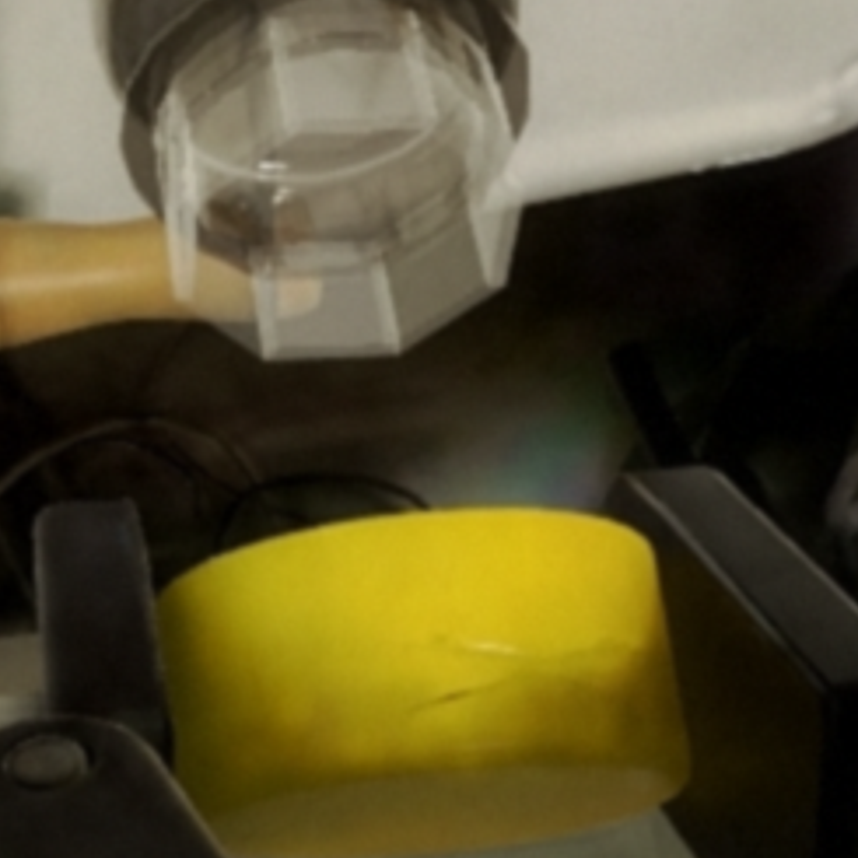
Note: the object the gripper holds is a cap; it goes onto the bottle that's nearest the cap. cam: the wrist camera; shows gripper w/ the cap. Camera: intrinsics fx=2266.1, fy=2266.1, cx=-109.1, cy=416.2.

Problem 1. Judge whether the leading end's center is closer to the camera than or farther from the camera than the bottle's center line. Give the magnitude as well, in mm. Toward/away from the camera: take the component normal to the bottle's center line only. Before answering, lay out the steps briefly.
Leading end at (397, 586), bottle at (346, 245)
Gap along the axis ≈ 35.7 mm
Pushed straight on, it lands at (335, 226)
Its miss has a component of 20.6 px closer to the camera
Scale that way ≈ 8.71 px/mm
Offset = 20.6 / 8.71 = 2.4 mm
Final answer: 2.4 mm closer
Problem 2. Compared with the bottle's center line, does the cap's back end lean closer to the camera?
No
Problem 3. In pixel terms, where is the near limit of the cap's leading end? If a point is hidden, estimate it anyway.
(381, 513)
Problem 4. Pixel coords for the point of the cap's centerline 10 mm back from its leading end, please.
(418, 726)
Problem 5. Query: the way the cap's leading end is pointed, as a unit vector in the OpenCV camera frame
[-0.06, -0.93, 0.36]
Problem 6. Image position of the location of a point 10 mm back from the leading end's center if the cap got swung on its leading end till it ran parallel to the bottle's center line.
(417, 706)
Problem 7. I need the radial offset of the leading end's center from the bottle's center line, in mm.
2.4
